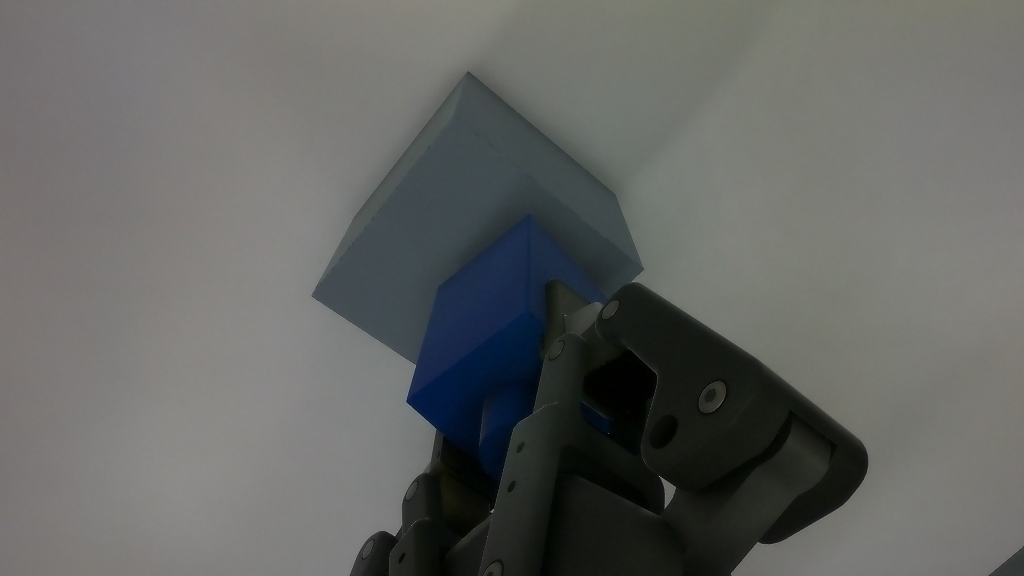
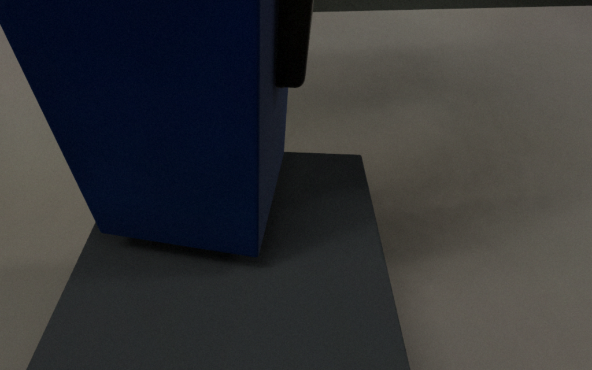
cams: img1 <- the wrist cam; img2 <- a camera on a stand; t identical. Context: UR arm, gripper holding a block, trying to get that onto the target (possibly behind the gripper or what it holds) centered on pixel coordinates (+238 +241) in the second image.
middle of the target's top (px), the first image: (475, 283)
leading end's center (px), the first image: (523, 293)
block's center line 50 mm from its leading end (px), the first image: (520, 369)
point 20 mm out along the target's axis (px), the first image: (473, 309)
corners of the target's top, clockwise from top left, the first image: (453, 113), (645, 269), (493, 417), (309, 296)
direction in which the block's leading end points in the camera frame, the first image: [0.03, -0.45, 0.89]
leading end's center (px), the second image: (203, 188)
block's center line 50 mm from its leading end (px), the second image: (180, 31)
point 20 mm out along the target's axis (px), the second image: (235, 195)
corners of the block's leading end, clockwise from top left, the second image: (161, 135), (284, 153), (258, 258), (99, 233)
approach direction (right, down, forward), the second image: [-0.07, 0.72, 0.69]
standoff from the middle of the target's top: 9 mm
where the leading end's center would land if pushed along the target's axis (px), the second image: (205, 208)
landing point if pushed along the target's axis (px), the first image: (522, 281)
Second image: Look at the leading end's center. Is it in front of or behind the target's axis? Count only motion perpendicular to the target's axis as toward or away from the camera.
behind
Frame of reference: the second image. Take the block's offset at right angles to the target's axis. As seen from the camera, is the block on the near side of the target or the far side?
far
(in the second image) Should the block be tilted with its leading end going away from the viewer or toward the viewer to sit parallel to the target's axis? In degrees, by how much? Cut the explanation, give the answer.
toward, 2°
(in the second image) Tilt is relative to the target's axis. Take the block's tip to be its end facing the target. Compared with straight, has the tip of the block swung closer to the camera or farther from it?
farther
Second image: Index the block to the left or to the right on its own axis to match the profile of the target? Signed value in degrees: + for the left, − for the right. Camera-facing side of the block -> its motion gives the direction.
-9
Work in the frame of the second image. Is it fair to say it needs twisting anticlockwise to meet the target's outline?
Yes
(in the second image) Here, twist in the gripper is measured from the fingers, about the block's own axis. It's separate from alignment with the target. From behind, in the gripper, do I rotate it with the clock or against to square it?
against
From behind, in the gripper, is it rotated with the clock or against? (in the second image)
with
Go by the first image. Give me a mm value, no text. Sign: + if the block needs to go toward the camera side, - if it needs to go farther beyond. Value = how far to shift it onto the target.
-1
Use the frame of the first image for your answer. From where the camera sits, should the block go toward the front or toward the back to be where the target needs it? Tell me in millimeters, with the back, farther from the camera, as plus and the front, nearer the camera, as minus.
+1 mm
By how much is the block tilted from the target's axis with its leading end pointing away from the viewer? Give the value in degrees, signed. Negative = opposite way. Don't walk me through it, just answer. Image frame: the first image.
+1
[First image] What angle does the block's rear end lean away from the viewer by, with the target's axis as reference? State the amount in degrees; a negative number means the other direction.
-1
